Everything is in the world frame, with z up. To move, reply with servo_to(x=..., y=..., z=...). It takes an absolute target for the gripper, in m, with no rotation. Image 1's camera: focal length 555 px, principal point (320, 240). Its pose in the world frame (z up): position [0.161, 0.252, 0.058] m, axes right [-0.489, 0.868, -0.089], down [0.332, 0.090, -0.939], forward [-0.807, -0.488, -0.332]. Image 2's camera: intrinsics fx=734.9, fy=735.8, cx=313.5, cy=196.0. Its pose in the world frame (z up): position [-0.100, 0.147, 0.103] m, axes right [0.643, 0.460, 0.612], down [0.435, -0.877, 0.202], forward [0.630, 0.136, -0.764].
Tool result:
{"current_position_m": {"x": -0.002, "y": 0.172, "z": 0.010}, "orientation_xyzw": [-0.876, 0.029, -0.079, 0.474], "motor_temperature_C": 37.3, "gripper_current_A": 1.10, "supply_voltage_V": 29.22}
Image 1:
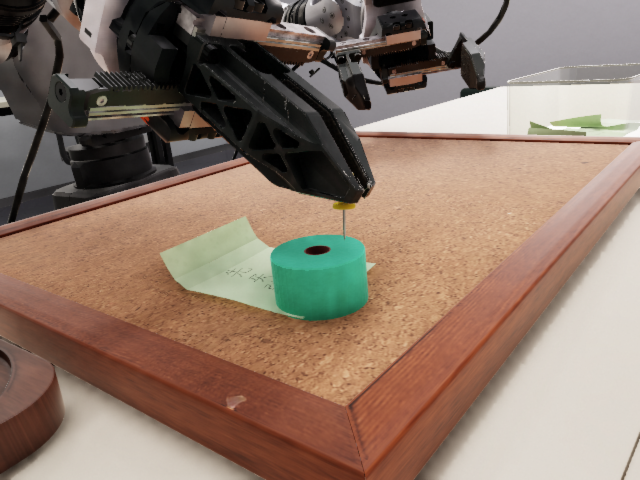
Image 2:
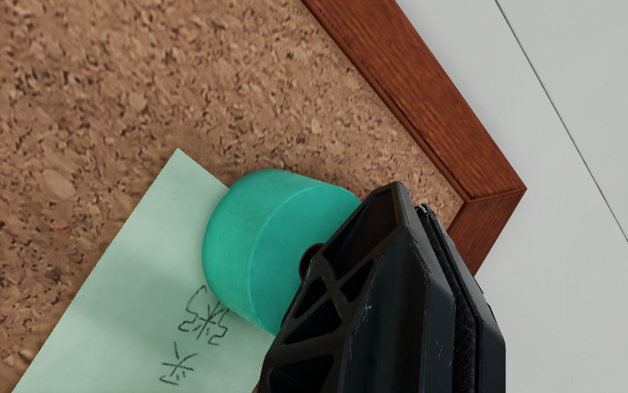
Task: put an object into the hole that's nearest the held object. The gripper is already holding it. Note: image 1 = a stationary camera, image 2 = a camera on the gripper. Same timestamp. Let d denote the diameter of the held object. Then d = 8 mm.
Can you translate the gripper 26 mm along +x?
servo_to(x=0.024, y=0.172, z=0.010)
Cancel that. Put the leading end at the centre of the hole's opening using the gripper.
servo_to(x=0.001, y=0.163, z=0.007)
